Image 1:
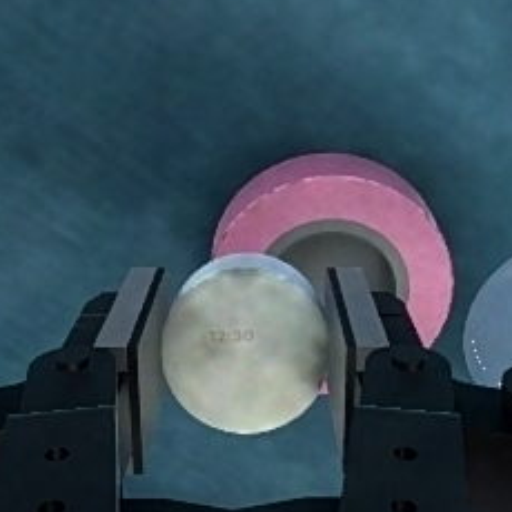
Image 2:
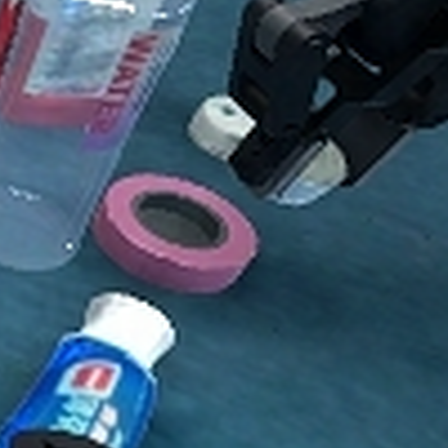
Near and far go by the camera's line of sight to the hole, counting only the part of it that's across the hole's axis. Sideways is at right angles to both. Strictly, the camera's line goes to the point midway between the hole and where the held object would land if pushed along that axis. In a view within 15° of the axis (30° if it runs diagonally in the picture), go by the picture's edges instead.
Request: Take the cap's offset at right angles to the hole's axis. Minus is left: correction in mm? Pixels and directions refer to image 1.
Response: 19.1 mm
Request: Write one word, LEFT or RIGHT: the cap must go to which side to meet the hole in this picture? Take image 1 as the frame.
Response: RIGHT
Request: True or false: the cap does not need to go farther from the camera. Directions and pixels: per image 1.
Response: False
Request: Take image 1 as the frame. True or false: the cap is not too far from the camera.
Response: True
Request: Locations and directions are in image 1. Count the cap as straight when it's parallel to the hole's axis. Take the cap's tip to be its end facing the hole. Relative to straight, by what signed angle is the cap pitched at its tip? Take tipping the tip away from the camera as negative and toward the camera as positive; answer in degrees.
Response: -16.0°
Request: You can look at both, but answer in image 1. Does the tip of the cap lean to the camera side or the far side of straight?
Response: It leans to the far side, by 16.0°.
